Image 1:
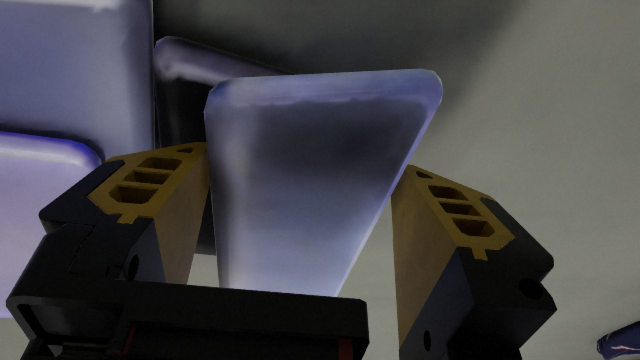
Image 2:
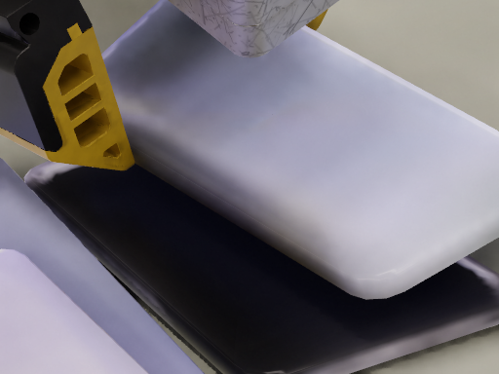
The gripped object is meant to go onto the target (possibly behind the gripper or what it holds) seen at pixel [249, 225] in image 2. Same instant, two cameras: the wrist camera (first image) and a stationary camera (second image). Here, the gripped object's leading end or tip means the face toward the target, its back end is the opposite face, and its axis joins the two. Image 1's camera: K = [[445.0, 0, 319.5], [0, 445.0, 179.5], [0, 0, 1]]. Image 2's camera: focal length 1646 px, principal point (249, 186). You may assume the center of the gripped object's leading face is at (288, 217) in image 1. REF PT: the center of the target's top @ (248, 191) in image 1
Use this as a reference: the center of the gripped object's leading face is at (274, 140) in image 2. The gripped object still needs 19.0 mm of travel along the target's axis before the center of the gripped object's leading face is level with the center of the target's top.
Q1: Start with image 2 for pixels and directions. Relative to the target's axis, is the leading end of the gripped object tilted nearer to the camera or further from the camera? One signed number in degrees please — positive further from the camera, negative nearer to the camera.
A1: 4
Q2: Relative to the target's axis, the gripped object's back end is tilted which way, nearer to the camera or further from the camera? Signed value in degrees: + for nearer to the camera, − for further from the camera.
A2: 4
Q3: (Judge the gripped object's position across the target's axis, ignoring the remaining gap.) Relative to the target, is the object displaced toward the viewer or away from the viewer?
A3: Away from the viewer
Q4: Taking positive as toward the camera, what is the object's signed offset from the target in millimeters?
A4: -14 mm
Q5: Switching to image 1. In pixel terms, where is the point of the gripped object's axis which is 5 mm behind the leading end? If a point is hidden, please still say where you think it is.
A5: (287, 226)
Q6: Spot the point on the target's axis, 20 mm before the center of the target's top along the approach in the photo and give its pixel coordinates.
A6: (250, 227)
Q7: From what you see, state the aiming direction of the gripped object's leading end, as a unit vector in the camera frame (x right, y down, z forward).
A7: [0.03, -0.77, 0.64]
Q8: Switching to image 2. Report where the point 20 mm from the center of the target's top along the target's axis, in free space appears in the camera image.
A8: (240, 168)
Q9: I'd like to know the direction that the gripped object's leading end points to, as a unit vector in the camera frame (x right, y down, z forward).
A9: [0.28, 0.75, 0.61]
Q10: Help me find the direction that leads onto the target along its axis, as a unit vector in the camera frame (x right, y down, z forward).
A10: [0.12, 0.82, 0.56]
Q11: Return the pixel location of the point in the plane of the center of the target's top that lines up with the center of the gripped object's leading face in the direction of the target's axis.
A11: (281, 194)
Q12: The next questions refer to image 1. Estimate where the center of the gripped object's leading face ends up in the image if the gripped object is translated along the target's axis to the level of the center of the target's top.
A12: (284, 183)
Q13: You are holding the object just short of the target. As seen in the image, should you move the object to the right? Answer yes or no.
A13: No
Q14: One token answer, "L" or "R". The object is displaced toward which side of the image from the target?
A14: R
